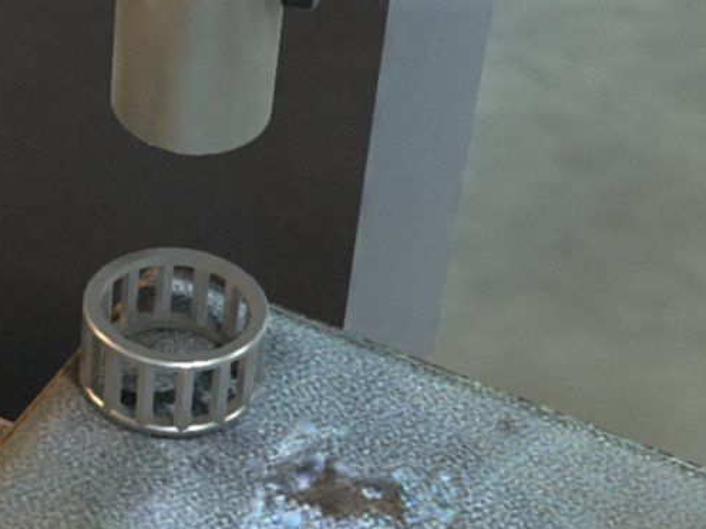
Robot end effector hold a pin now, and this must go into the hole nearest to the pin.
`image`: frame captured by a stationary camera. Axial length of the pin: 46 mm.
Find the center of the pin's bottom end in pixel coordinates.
[191, 105]

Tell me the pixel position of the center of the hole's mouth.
[177, 304]

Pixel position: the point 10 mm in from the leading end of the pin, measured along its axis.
[196, 41]

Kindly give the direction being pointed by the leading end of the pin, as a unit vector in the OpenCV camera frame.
[-0.15, 0.69, 0.71]

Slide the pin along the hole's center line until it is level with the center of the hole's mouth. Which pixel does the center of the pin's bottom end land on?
[174, 314]

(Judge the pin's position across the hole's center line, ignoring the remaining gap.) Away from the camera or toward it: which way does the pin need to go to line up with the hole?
away

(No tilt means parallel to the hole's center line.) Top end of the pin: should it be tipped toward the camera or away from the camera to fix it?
away

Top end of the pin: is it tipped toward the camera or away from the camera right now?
toward

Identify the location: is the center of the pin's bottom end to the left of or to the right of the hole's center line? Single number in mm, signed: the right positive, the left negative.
-0.3
